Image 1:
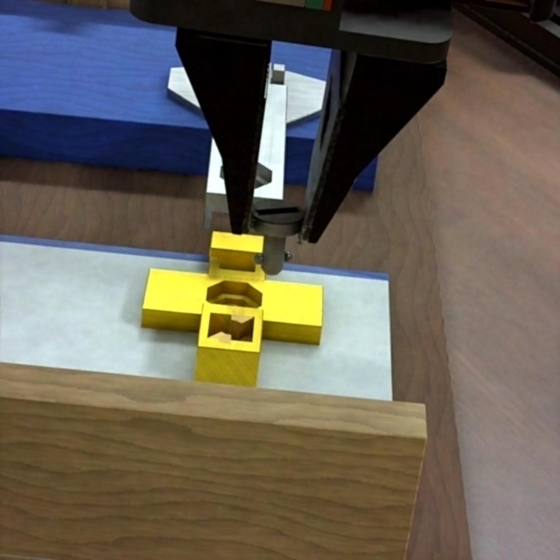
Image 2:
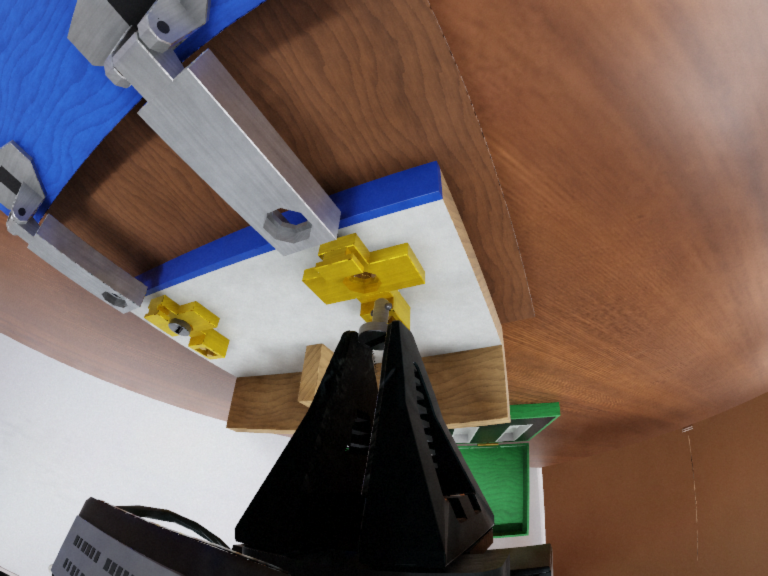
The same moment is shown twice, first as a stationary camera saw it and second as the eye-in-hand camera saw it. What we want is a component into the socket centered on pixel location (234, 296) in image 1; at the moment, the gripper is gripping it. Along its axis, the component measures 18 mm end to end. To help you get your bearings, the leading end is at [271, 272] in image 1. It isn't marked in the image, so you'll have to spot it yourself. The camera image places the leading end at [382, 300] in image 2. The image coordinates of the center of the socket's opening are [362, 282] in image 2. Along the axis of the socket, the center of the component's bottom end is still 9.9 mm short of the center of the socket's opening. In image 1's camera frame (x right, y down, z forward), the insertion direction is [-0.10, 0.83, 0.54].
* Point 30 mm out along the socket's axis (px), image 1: [243, 201]
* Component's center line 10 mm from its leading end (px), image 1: [274, 239]
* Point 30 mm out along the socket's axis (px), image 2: [355, 348]
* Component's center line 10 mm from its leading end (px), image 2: [379, 322]
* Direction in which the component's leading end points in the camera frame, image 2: [0.09, -0.78, 0.62]
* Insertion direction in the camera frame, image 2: [0.06, -0.82, 0.57]
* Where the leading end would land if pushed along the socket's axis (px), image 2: [383, 280]
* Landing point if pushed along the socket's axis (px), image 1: [267, 303]
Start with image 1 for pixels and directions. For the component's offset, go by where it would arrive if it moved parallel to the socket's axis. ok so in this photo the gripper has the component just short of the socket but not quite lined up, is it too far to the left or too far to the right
too far to the right
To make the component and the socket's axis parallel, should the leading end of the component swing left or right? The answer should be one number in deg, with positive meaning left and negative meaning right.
0
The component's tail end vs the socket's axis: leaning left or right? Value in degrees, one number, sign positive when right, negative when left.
0
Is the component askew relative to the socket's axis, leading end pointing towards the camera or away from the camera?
Towards
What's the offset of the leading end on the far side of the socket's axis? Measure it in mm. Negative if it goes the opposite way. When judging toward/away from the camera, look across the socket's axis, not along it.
-1.4
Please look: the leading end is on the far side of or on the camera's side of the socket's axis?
Camera's side
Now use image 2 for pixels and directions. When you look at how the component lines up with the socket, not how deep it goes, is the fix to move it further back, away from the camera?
Yes
